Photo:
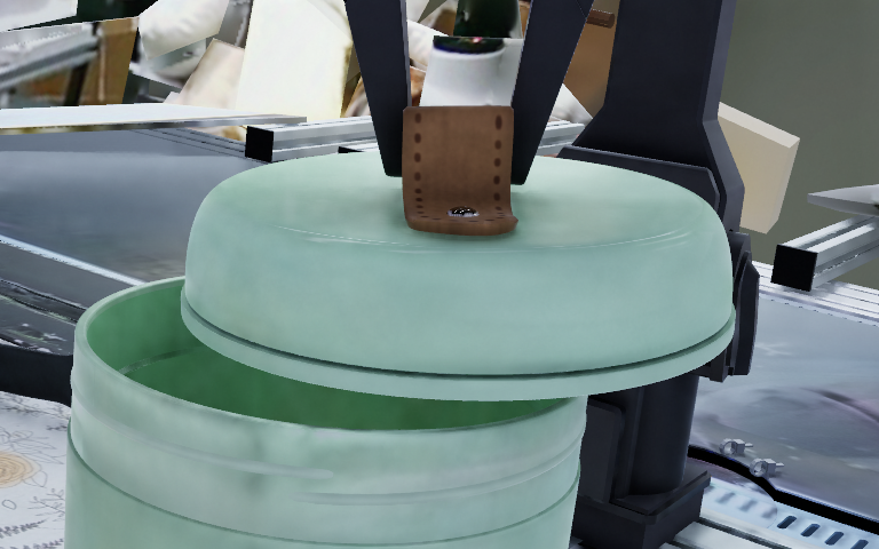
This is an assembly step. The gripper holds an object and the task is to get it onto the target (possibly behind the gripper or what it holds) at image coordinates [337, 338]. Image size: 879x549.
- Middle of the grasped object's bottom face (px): (457, 306)
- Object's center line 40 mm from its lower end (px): (463, 114)
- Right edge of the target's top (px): (591, 364)
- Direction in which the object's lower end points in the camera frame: [-0.03, 0.97, 0.26]
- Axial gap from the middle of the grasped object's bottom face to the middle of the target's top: 8 mm
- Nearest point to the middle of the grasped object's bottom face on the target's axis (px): (341, 299)
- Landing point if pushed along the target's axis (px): (452, 344)
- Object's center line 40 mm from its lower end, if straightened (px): (479, 114)

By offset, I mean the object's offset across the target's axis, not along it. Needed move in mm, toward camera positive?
4 mm

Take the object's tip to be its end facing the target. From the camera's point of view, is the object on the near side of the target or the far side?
The far side.

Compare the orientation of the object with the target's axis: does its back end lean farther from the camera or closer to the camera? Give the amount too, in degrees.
Closer, 1 deg

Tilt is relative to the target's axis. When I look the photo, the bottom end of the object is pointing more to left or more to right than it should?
right

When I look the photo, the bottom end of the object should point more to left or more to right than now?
left

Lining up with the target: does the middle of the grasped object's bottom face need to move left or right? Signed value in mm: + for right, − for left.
-24

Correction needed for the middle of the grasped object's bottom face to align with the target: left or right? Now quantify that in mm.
Left, 24 mm
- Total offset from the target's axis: 24 mm
